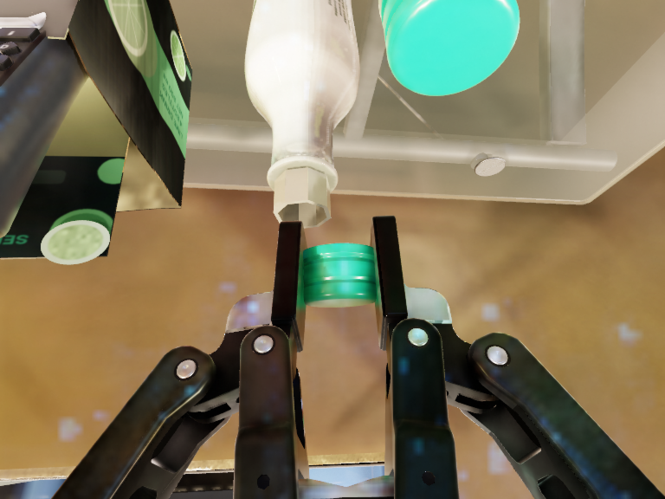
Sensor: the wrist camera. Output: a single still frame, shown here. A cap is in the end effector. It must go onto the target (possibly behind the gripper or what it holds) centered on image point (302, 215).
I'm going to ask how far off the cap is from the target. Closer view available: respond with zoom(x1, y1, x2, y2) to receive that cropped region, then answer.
zoom(220, 140, 440, 360)
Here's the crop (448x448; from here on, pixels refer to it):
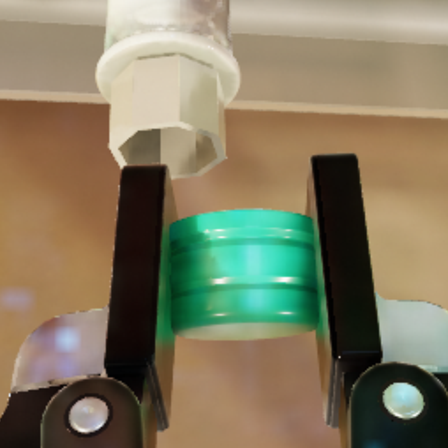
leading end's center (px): [241, 229]
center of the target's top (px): [168, 152]
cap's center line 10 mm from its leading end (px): [244, 290]
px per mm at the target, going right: 5.8
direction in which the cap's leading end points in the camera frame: [-0.04, -0.97, 0.26]
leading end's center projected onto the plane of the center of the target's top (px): [237, 145]

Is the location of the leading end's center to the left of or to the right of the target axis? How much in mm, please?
12.1 mm right

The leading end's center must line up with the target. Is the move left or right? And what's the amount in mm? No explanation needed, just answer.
12.1 mm left

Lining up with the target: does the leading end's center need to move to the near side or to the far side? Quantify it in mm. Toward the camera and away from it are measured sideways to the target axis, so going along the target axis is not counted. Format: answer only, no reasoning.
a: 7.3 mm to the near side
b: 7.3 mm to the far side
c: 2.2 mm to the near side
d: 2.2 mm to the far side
d

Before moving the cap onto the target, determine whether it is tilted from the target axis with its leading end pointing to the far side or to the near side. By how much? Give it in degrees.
10 degrees to the near side

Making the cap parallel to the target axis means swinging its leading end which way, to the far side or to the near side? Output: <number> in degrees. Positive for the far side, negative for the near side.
10
